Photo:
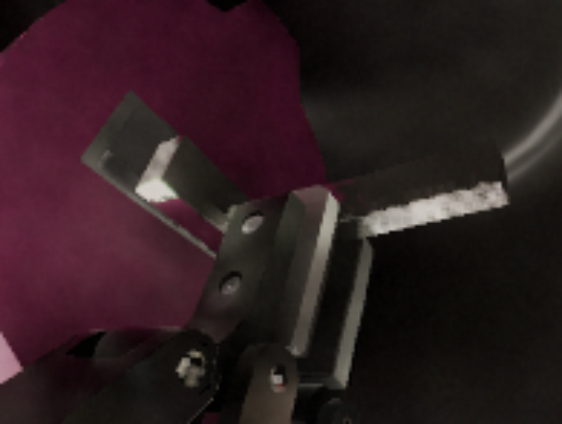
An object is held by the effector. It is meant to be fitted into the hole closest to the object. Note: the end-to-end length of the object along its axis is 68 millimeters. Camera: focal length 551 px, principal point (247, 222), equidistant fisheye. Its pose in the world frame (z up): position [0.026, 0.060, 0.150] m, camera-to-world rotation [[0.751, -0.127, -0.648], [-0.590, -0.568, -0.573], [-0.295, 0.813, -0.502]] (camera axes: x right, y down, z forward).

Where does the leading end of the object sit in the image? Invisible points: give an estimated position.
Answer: (224, 236)
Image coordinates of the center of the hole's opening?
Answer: (205, 209)
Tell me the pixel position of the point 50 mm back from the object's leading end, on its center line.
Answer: (415, 180)
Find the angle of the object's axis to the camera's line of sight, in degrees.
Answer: 52.9°
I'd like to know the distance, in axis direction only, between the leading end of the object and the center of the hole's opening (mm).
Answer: 5 mm
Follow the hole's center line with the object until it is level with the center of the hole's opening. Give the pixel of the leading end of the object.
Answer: (210, 238)
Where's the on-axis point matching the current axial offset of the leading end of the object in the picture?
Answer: (218, 206)
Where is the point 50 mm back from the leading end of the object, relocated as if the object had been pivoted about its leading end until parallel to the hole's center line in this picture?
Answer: (412, 207)
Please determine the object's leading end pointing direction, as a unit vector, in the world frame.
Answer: [-0.99, 0.01, 0.14]
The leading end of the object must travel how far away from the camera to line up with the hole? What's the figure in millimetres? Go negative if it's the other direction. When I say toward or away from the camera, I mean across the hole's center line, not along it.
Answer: 0
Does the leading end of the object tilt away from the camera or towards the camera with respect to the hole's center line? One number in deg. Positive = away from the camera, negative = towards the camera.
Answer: -5.9
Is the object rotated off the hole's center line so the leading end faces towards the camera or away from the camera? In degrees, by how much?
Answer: towards, 5.9°
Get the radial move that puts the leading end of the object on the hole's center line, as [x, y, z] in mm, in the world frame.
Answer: [0.0, 5.0, -5.4]
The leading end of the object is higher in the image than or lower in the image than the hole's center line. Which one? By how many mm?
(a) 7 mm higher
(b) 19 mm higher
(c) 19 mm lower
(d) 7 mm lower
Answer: d
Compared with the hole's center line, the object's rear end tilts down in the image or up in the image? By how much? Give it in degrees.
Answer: up, 5.9°
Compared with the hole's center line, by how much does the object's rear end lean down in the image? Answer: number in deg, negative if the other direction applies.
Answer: -5.9
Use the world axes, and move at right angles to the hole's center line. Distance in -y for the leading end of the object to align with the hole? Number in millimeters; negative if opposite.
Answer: -5
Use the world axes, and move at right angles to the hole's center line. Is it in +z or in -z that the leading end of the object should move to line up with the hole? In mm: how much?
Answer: -z, 5 mm
